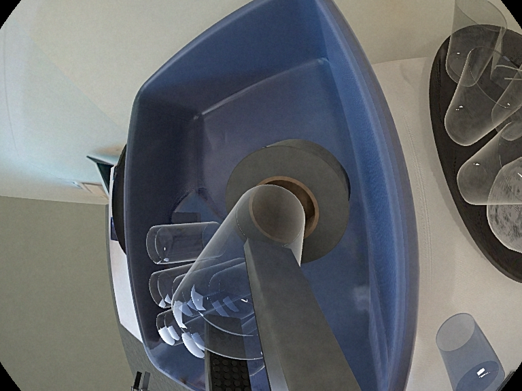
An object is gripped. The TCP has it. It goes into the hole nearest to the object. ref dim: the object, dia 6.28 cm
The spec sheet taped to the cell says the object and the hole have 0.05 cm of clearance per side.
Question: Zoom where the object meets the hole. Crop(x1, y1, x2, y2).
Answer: crop(70, 60, 350, 340)
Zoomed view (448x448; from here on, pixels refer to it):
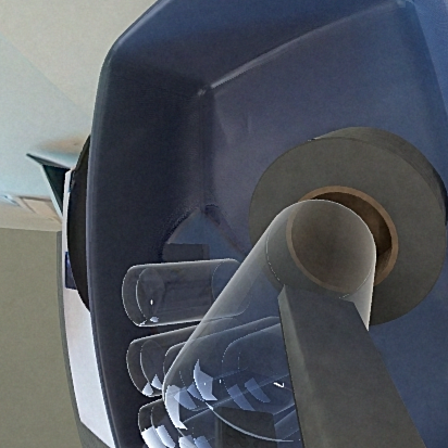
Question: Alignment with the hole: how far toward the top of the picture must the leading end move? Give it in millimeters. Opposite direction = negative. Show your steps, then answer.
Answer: Leading end at (319, 253), hole at (339, 242)
Gap along the axis ≈ 21.3 mm
Pushed straight in, it lands at (330, 238)
Its miss has a component of 3.0 px toward the top of the picture
Scale that way ≈ 1.48 px/mm
Offset = 3.0 / 1.48 = 2.0 mm
=> -2.0
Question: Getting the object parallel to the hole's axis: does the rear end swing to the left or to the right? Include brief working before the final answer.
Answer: Leading end at (319, 253)
50 mm back along its center line: (301, 300)
If it were straight, that would be at (281, 301)
The difference has a component of 19.4 px to the right
At about 2.19 px/mm, that's 19.4 / 2.19 = 8.9 mm
Its rear end leans asin(8.9 / 50) = 10° that way, so its leading end points to the left
=> left
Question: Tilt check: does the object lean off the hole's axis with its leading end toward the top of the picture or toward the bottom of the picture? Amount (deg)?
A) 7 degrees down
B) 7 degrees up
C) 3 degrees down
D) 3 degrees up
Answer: C
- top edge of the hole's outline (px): (341, 192)
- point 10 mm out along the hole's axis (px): (335, 249)
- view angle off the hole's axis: 29 degrees
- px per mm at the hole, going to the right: 1.6
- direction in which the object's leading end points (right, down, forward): [0.19, -0.30, 0.93]
